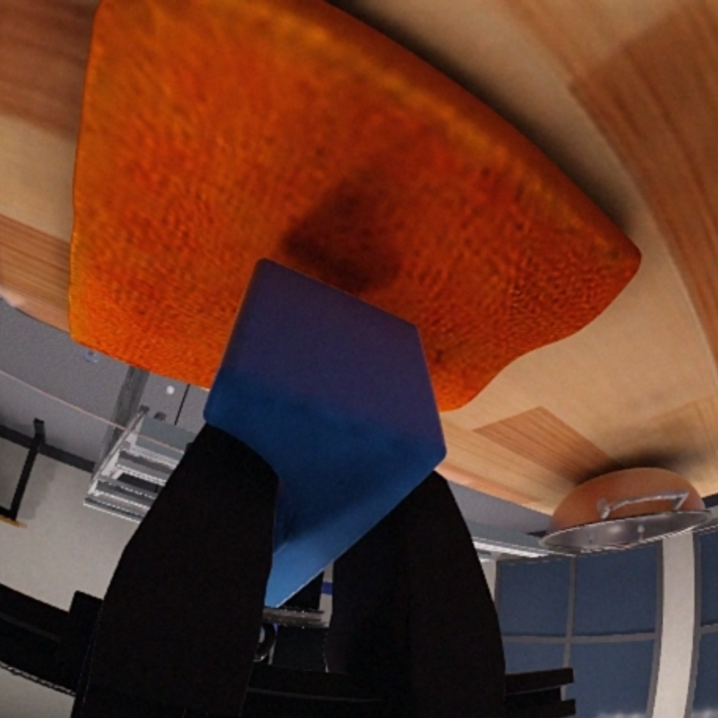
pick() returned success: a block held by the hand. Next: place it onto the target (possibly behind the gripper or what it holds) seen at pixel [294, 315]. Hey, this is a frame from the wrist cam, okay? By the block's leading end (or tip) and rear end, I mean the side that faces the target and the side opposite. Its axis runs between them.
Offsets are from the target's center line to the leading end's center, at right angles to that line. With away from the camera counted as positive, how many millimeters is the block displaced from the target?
9 mm

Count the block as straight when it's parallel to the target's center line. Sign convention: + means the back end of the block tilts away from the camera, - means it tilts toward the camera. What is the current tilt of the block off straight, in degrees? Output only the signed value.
-23

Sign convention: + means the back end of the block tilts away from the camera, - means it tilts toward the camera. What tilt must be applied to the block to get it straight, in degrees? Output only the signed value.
+23

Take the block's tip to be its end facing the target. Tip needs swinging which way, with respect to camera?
Toward the camera.

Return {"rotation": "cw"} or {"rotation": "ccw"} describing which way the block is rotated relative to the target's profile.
{"rotation": "ccw"}

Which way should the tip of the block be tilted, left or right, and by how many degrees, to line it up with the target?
Right, 2 degrees
